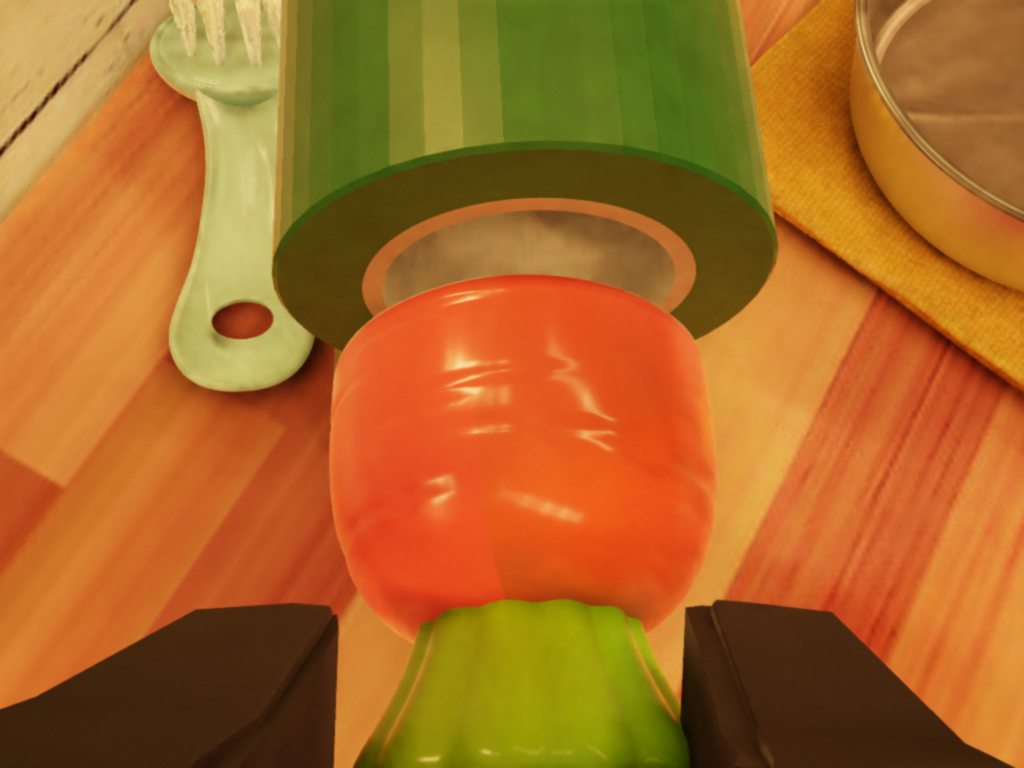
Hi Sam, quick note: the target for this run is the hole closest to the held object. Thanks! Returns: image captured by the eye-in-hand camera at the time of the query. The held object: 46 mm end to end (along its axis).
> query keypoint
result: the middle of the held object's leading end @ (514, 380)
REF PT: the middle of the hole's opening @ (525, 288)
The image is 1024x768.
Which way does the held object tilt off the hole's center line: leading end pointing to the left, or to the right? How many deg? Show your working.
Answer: Leading end at (514, 380)
30 mm back along its center line: (528, 680)
If it were straight, that would be at (531, 690)
The difference has a component of 2.4 px to the left
At about 11.37 px/mm, that's 2.4 / 11.37 = 0.2 mm
Its tail end leans asin(0.2 / 30) = 0° that way
Final answer: 0 degrees

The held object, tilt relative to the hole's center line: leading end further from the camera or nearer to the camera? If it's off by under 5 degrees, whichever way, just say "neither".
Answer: further

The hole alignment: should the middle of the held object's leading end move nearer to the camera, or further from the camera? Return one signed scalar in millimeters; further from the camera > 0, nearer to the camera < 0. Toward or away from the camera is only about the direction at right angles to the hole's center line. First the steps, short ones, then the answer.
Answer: Leading end at (514, 380), hole at (525, 288)
Gap along the axis ≈ 22.7 mm
Pushed straight in, it lands at (504, 184)
Its miss has a component of 103.6 px nearer to the camera
Scale that way ≈ 4.18 px/mm
Offset = 103.6 / 4.18 = 24.8 mm
Final answer: 24.8
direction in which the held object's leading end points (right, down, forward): [-0.04, -0.87, 0.50]
